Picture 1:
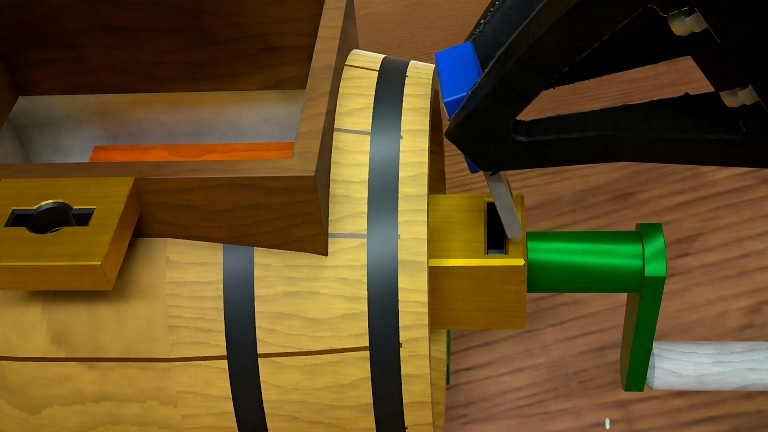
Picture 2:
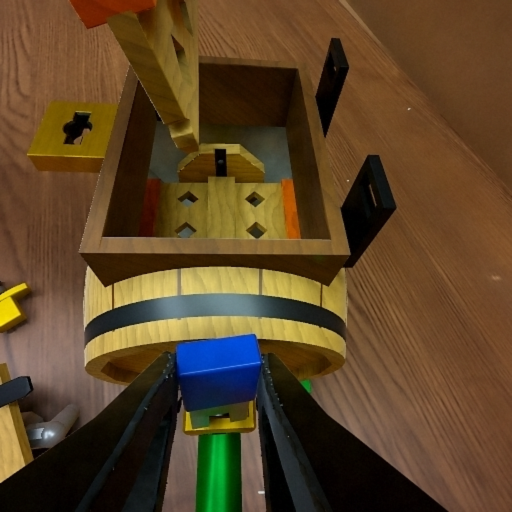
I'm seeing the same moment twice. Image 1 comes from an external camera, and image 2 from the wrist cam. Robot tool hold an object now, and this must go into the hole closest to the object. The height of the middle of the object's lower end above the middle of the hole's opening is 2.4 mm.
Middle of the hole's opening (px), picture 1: [495, 225]
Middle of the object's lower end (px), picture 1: [512, 219]
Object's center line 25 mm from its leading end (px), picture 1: [486, 149]
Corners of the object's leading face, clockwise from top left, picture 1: [502, 198], [512, 195], [523, 240], [512, 244]
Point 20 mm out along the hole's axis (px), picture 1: [495, 169]
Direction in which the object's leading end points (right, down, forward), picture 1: [0.34, 0.70, 0.62]
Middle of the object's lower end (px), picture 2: [219, 421]
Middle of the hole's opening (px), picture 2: [220, 409]
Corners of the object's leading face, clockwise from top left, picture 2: [193, 422], [243, 412], [245, 421], [193, 430]
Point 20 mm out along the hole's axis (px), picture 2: [219, 403]
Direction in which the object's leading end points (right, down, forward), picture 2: [-0.08, 0.72, 0.69]
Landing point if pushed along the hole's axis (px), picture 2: [219, 422]
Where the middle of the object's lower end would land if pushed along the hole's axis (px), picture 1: [512, 225]
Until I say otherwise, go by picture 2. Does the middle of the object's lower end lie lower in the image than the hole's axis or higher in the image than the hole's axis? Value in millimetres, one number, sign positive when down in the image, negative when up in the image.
+4.5
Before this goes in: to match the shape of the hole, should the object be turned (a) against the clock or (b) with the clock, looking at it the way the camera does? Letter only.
b
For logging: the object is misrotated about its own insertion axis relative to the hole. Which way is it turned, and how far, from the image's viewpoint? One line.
counterclockwise 7 degrees
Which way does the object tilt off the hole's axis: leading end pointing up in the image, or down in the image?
Down
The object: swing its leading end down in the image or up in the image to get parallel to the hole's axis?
Up
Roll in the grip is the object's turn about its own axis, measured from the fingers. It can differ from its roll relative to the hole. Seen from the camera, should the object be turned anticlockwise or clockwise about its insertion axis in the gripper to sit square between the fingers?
Clockwise
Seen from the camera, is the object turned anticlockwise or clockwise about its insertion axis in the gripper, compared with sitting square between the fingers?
Anticlockwise
